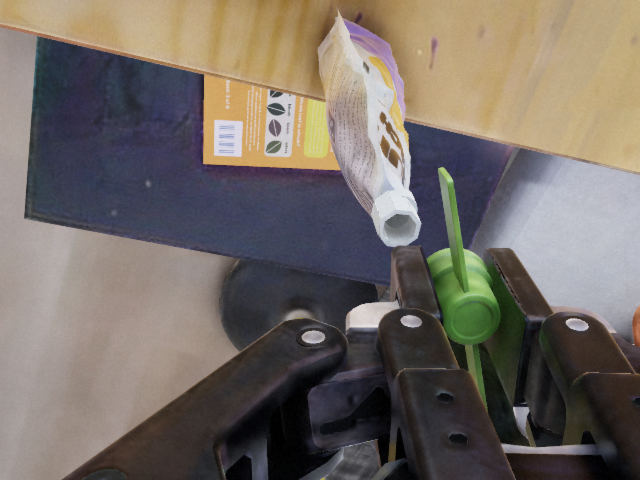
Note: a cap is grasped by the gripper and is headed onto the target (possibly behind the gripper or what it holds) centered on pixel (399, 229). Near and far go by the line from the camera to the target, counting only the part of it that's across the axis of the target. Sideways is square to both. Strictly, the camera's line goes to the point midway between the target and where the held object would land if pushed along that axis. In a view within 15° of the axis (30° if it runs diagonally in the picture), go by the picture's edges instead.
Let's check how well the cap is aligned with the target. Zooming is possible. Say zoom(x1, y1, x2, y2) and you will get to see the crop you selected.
zoom(330, 170, 530, 370)
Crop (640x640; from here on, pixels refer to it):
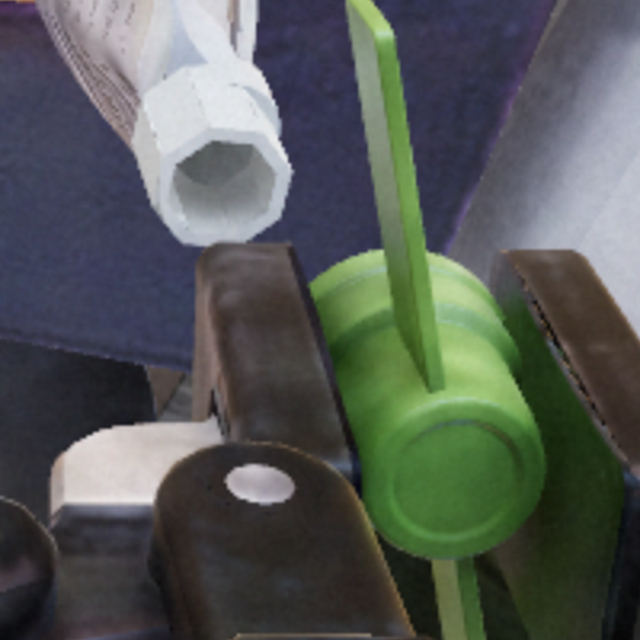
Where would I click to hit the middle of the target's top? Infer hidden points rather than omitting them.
(221, 188)
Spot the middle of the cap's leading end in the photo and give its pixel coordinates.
(385, 354)
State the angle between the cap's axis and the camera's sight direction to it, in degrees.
30.1
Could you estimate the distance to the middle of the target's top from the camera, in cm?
19.3 cm
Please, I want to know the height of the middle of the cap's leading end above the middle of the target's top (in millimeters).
28.1
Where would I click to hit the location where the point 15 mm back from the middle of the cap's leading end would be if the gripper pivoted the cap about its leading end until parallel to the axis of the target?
(437, 471)
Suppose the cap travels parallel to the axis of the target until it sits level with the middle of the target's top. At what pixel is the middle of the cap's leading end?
(308, 178)
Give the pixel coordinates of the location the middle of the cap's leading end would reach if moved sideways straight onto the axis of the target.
(287, 366)
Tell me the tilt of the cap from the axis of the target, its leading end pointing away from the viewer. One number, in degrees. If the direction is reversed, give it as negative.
6.7
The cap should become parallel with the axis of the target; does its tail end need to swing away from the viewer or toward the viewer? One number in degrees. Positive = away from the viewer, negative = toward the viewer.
6.7
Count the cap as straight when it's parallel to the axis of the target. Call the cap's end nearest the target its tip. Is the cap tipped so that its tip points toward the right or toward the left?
Its tip points toward the left.
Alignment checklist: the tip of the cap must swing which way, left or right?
right
